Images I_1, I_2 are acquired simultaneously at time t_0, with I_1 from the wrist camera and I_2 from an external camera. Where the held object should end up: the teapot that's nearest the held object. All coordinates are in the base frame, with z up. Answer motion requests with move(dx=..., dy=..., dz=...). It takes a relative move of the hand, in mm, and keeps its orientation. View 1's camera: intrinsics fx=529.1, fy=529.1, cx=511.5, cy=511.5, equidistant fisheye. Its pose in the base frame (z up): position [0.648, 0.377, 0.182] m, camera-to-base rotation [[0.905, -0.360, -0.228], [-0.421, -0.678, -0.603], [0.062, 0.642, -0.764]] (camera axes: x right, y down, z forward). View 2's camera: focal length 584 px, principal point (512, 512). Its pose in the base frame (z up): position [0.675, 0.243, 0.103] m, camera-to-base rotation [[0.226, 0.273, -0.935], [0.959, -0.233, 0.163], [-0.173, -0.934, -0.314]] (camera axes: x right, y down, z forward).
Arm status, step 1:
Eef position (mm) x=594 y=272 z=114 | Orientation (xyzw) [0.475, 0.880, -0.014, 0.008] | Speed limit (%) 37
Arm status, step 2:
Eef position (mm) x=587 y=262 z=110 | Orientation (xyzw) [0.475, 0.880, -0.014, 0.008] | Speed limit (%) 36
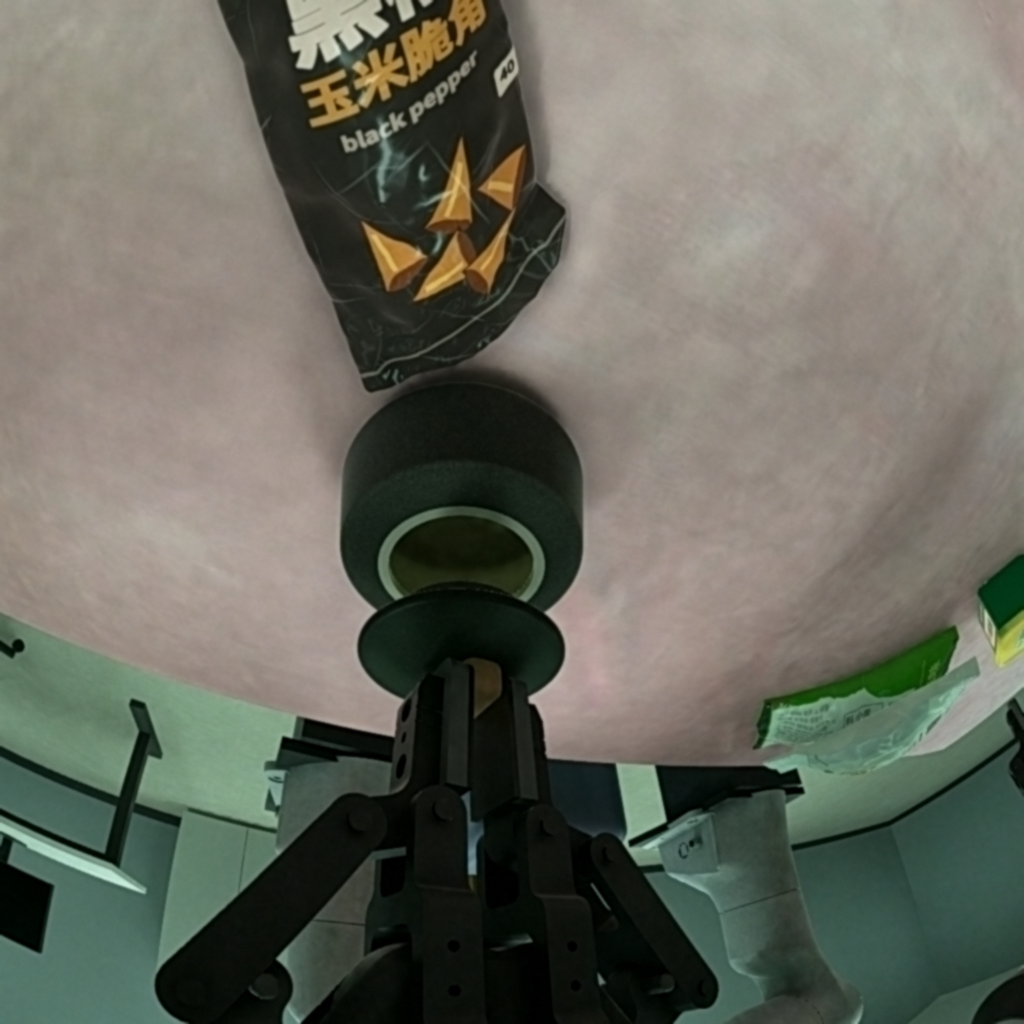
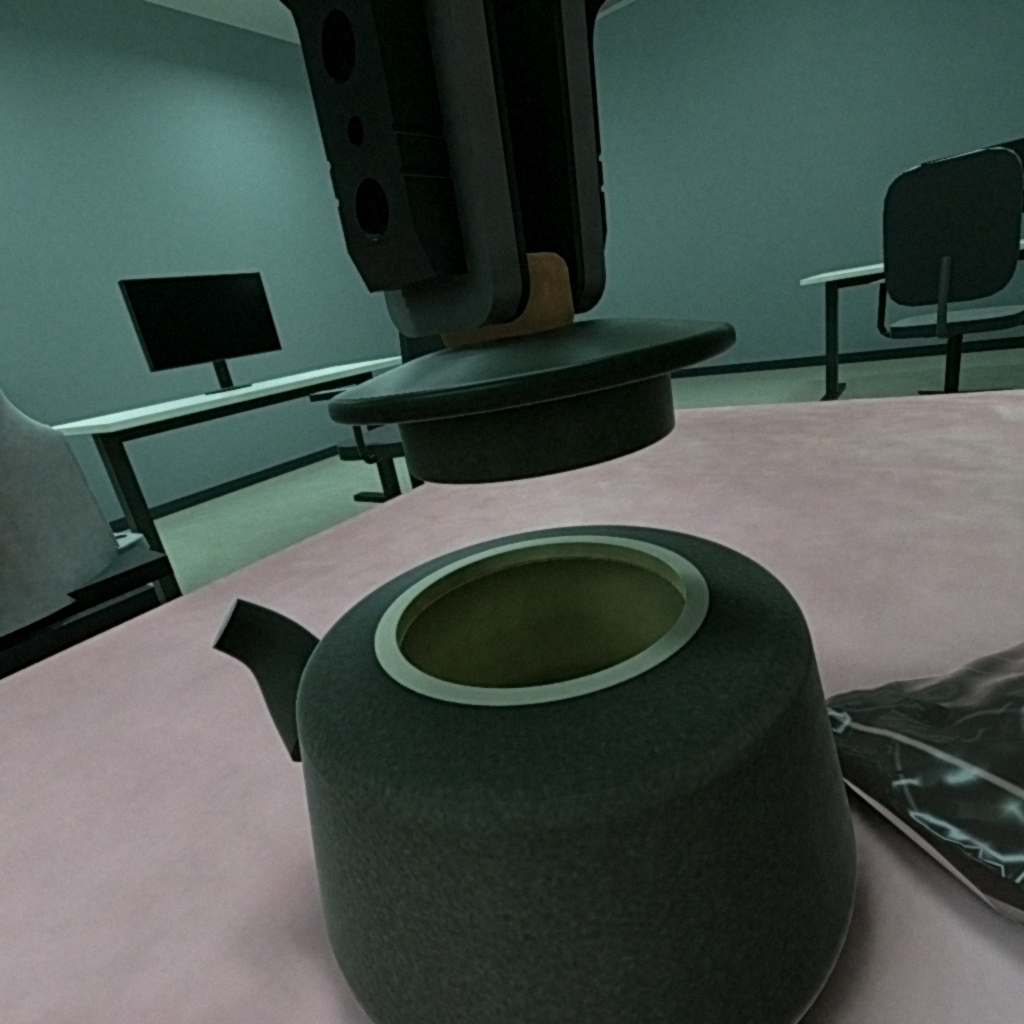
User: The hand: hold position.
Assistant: move(dx=0, dy=0, dz=0)

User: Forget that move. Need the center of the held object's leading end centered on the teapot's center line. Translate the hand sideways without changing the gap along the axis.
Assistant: move(dx=-3, dy=-4, dz=0)

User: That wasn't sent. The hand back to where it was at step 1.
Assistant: move(dx=7, dy=10, dz=4)
